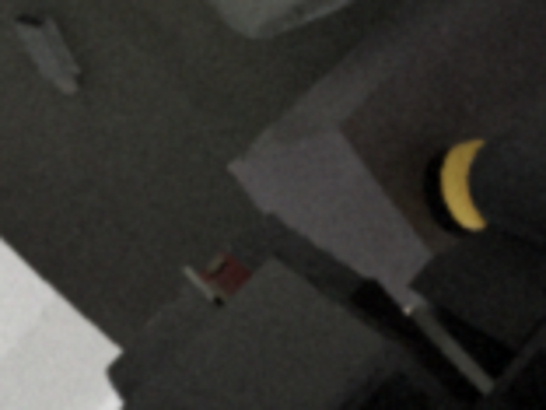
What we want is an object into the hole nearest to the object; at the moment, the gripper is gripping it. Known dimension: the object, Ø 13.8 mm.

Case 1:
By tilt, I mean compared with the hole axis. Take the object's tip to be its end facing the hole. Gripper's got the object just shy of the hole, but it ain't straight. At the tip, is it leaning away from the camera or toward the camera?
Toward
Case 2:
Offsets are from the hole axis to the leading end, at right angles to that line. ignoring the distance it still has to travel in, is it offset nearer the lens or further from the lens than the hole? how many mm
nearer the lens, 3 mm
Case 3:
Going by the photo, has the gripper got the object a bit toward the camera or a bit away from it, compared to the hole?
A bit toward the camera, 3 mm.
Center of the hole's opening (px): x=459, y=192
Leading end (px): x=465, y=187
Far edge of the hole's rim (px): x=491, y=183
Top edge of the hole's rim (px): x=447, y=147
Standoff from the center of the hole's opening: 5 mm
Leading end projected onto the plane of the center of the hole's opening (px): x=446, y=192
